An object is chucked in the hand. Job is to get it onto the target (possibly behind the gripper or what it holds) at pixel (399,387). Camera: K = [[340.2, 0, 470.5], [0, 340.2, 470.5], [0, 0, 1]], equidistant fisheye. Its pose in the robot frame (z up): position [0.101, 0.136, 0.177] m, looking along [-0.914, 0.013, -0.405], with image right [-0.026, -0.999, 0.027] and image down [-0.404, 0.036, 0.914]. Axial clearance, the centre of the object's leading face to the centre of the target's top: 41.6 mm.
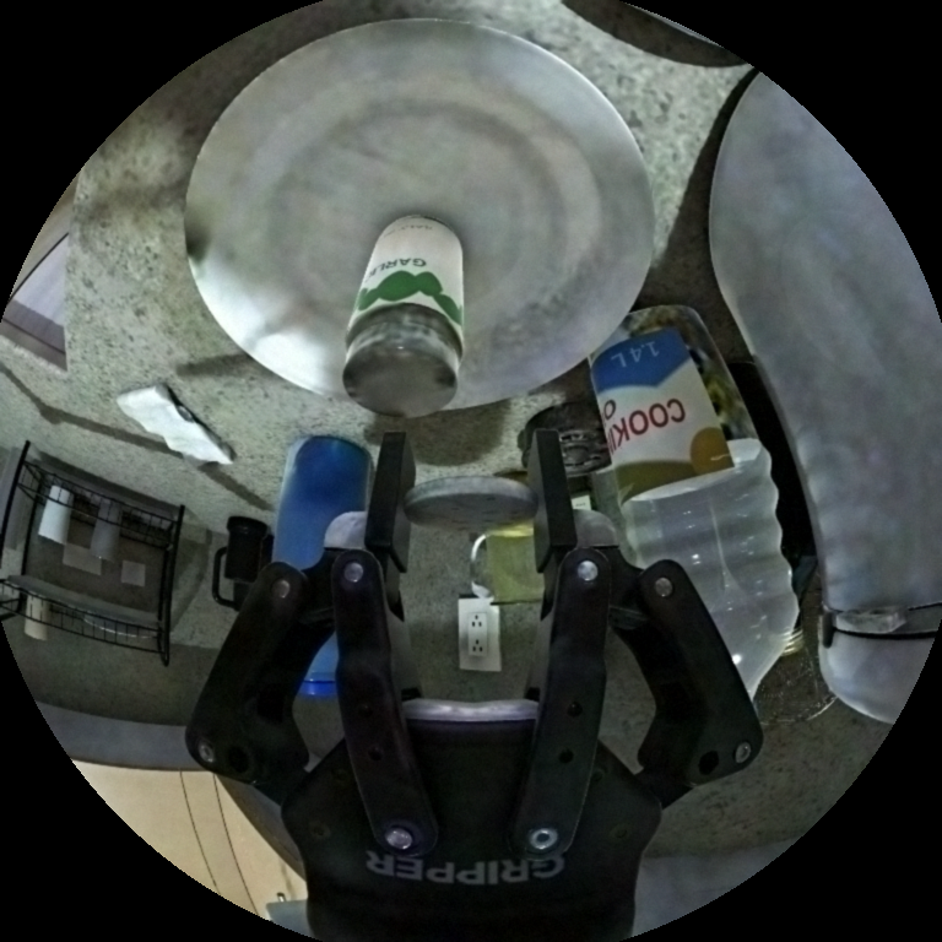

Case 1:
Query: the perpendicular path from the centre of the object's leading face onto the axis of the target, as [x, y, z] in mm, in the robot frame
[1.1, 23.7, 0.0]
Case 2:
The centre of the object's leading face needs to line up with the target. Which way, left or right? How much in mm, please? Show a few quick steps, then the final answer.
Leading end at [470, 500], target at [399, 387]
Gap along the axis ≈ 41.6 mm
Pushed straight on, it lands at [467, 386]
Its miss has a component of 68.0 px right
Scale that way ≈ 2.88 px/mm
Offset = 68.0 / 2.88 = 23.6 mm
Final answer: 23.6 mm left
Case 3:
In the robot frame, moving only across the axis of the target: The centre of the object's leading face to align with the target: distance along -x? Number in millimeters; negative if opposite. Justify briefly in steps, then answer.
Move right ≈ -23.6 mm, along [-0.14, -0.99, 0.00]
Move to the far side ≈ 2.4 mm, along [-0.99, 0.14, 0.00]
x: -23.6 × -0.14 + 2.4 × -0.99 = 0.9 mm
Final answer: -0.9
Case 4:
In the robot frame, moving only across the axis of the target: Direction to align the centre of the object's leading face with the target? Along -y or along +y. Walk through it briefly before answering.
Move right ≈ -23.6 mm, along [-0.14, -0.99, 0.00]
Move to the far side ≈ 2.4 mm, along [-0.99, 0.14, 0.00]
y: -23.6 × -0.99 + 2.4 × 0.14 = 23.7 mm
Final answer: +y
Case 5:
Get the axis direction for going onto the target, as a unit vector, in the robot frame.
[0.00, 0.00, -1.00]
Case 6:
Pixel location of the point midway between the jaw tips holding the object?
[471, 447]
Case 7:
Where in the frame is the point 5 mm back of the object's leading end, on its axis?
[470, 517]
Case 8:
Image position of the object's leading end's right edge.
[535, 501]
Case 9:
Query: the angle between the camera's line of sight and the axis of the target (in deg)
52
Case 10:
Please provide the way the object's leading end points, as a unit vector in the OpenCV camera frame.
[-0.01, -0.91, 0.41]
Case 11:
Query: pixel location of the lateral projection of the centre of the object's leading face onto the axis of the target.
[389, 501]
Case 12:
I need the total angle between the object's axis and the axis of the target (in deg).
1
